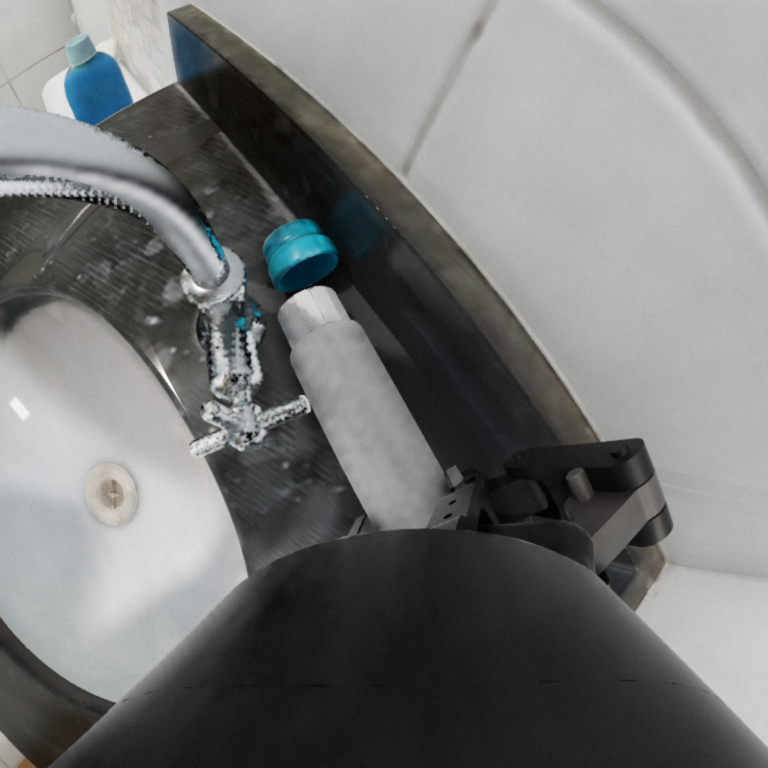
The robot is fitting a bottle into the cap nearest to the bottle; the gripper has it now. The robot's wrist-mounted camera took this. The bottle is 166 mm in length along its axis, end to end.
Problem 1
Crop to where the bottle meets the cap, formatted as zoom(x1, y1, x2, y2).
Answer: zoom(150, 160, 540, 550)
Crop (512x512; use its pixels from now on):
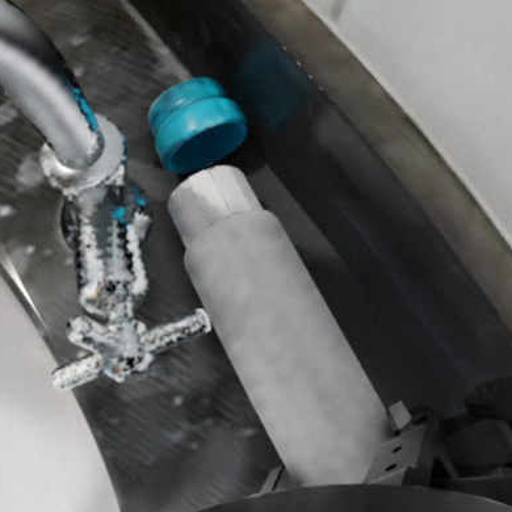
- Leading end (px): [205, 192]
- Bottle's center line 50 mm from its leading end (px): [260, 298]
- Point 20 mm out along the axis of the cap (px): [229, 188]
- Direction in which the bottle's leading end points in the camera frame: [-0.47, -0.85, 0.25]
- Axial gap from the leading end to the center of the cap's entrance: 17.0 mm
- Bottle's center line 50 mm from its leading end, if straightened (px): [263, 301]
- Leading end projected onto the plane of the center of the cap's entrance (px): [188, 158]
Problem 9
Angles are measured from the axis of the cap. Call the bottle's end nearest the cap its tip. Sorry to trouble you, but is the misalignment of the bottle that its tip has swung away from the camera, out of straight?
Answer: Yes
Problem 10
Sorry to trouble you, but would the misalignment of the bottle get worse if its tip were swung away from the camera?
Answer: Yes
